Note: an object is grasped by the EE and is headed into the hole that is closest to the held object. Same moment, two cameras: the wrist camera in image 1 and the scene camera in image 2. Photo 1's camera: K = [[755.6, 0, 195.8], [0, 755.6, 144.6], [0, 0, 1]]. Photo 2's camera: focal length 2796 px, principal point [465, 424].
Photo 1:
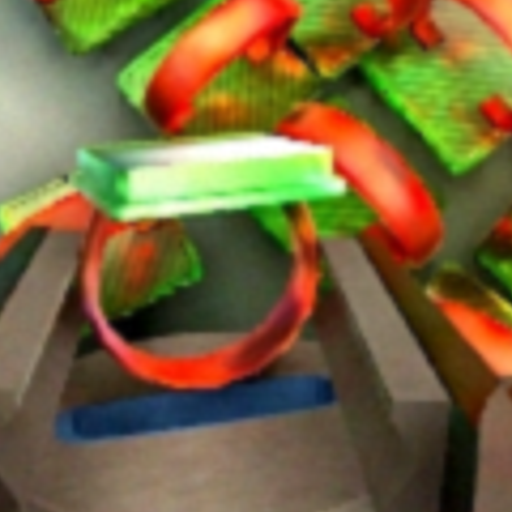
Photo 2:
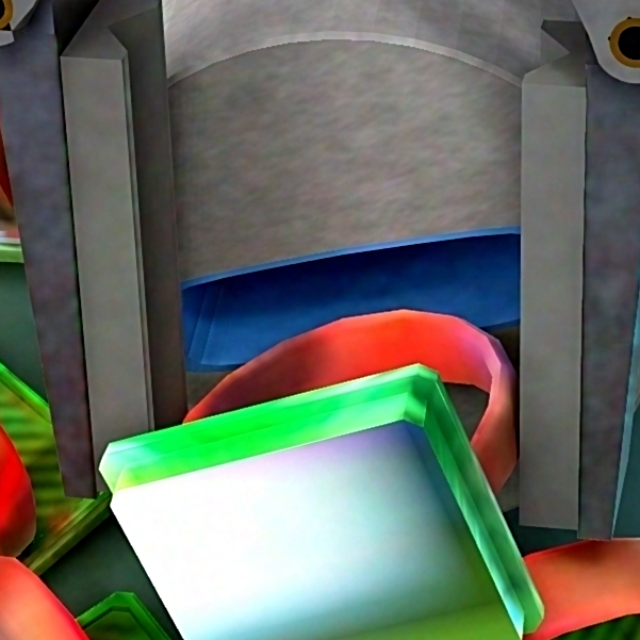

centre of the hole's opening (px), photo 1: [208, 405]
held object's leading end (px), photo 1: [207, 380]
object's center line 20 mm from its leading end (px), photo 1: [203, 285]
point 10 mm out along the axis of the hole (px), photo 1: [206, 355]
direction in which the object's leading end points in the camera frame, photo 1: [0.05, 0.99, 0.12]
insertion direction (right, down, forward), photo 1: [0.04, 0.99, 0.11]
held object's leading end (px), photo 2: [361, 348]
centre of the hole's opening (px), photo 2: [361, 300]
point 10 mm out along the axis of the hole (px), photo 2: [353, 344]
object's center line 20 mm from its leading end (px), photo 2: [344, 437]
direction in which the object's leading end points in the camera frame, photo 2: [0.08, -0.60, 0.80]
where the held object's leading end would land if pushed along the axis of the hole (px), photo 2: [363, 338]
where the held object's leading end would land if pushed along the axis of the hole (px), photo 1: [208, 391]

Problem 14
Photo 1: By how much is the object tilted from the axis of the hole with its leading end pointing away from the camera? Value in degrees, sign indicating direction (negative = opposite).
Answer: 1

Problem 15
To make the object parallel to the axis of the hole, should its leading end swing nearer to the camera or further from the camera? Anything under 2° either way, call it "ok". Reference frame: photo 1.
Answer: ok

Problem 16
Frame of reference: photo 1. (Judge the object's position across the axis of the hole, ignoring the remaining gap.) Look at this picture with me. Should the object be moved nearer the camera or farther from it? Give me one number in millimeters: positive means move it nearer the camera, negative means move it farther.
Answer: +6 mm

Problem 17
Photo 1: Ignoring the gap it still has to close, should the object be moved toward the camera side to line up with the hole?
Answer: Yes

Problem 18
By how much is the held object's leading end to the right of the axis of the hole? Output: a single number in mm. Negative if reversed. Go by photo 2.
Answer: 1

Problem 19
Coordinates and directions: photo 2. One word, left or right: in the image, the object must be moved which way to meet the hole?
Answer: left
